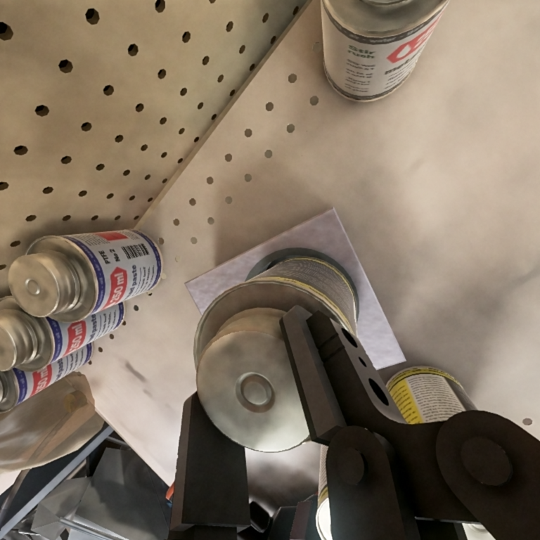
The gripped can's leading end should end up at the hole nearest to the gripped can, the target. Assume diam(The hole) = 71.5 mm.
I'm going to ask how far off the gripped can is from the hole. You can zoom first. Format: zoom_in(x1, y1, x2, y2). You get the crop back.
zoom_in(190, 200, 460, 470)
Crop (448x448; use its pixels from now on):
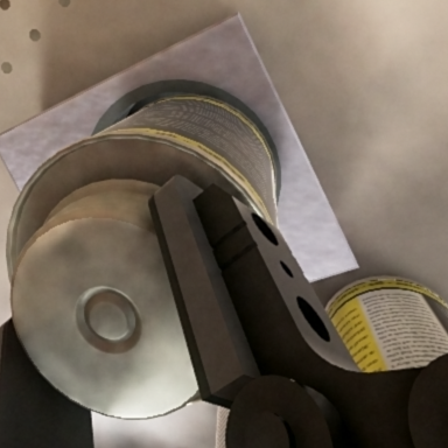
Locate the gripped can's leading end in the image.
(189, 176)
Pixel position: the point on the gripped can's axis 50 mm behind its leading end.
(161, 224)
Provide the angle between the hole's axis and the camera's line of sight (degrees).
21 deg
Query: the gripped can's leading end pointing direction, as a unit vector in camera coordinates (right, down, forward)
[0.28, -0.15, 0.95]
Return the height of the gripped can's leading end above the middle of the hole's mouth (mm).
8.3 mm
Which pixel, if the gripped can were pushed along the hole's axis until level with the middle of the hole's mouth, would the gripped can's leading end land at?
(191, 169)
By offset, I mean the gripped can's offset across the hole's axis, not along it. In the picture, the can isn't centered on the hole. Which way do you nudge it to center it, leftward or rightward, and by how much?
Leftward, 4.1 mm
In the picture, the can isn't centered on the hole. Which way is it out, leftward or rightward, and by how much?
Rightward, 4.1 mm
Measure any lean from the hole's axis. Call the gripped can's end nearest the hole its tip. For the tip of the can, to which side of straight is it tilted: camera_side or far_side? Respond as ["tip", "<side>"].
["tip", "far_side"]
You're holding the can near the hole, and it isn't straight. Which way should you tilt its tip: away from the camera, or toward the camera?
toward
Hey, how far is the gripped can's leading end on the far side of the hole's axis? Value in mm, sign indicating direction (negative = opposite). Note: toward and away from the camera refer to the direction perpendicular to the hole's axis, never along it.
-5.0
